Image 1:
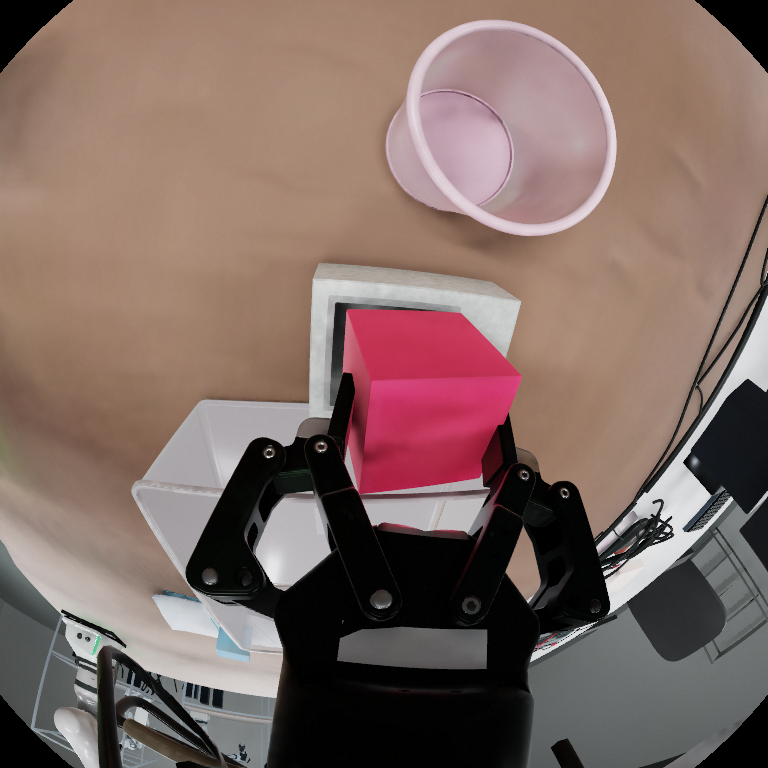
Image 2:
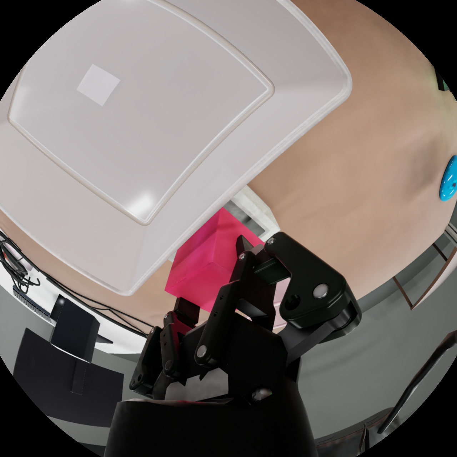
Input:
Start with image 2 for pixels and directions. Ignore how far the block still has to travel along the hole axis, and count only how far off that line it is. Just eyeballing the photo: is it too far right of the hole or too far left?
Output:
It's too far left.
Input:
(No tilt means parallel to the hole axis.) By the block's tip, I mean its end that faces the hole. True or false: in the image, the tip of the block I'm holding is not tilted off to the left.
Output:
True
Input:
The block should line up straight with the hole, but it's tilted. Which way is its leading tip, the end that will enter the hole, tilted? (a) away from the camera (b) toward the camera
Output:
b
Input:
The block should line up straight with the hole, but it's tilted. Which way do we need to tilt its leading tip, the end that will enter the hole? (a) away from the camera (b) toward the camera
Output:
a
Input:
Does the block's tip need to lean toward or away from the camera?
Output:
It needs to lean away from the camera.
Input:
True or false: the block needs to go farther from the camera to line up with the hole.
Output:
False
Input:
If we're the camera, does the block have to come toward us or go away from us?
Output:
toward us
